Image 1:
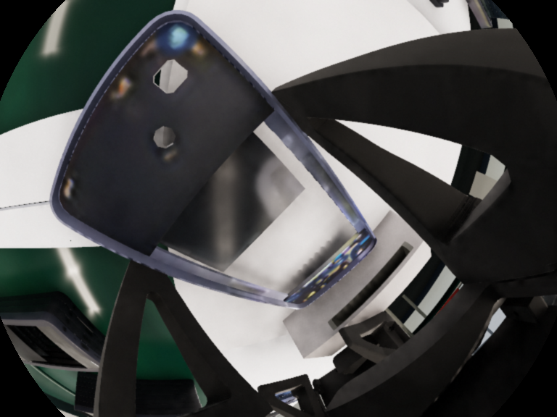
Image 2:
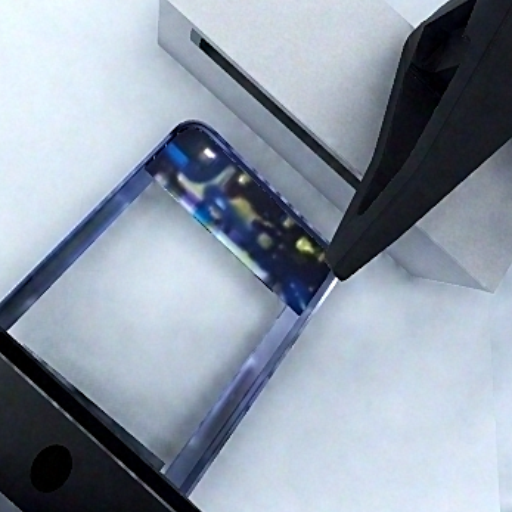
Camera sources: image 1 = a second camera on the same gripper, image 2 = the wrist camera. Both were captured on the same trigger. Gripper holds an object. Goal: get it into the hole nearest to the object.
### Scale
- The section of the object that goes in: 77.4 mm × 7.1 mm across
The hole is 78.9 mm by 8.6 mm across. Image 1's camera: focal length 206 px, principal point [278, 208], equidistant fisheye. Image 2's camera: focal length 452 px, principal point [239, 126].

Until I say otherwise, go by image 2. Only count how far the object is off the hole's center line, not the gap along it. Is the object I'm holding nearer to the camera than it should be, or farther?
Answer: It's farther than it should be.
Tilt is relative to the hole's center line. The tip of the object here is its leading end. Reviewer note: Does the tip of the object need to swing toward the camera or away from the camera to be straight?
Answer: The tip needs to swing 5° toward the camera.
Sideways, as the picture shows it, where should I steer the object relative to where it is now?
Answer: Further left
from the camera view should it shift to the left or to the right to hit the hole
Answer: to the left
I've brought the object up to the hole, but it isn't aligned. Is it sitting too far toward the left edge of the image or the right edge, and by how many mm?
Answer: The right edge, 8.1 mm
